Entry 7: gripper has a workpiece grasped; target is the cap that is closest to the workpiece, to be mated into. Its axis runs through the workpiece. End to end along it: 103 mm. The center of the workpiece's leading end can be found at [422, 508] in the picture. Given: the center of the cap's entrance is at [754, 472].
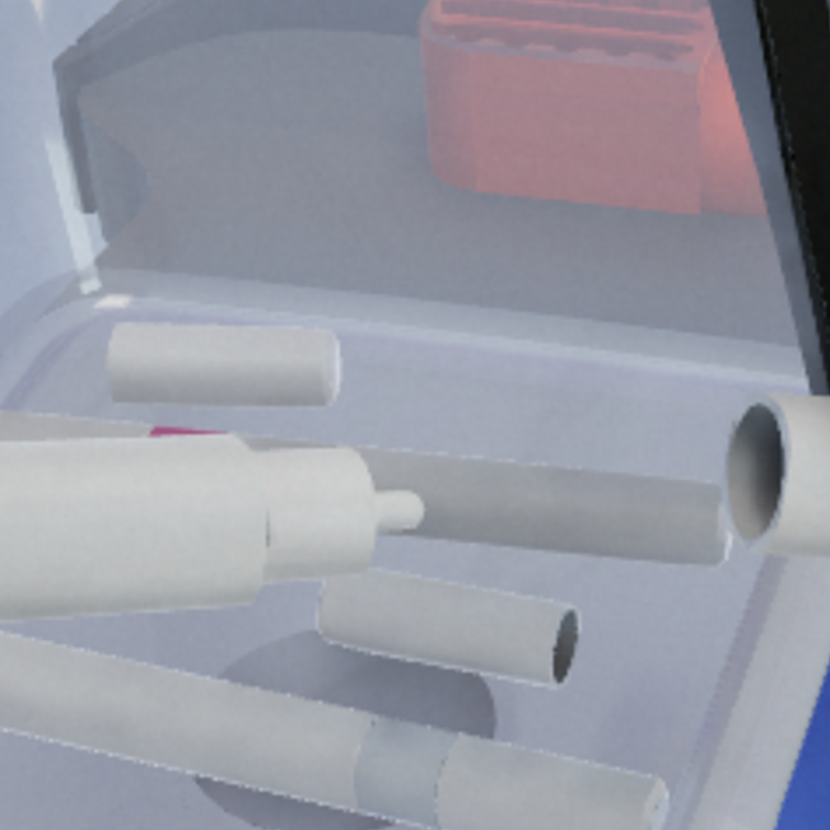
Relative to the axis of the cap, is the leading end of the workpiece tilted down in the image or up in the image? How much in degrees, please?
6° up
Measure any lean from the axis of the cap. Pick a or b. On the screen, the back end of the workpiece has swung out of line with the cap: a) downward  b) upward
a
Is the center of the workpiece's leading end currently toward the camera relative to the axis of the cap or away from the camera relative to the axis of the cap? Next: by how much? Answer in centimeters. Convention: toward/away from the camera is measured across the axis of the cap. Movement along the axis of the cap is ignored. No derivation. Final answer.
0.66 cm away
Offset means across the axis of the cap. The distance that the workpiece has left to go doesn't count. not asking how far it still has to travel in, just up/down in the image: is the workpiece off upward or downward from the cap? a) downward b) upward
a
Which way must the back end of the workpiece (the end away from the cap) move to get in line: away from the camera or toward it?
Away from the camera
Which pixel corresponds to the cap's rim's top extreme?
[759, 402]
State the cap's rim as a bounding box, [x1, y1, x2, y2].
[727, 404, 783, 539]
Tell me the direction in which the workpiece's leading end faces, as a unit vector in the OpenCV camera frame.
[0.88, -0.07, 0.47]
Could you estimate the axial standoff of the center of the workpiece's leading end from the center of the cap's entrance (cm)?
2.57
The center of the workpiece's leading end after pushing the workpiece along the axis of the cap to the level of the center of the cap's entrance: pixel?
[719, 526]
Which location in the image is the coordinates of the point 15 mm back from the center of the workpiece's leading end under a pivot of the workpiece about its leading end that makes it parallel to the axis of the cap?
[237, 497]
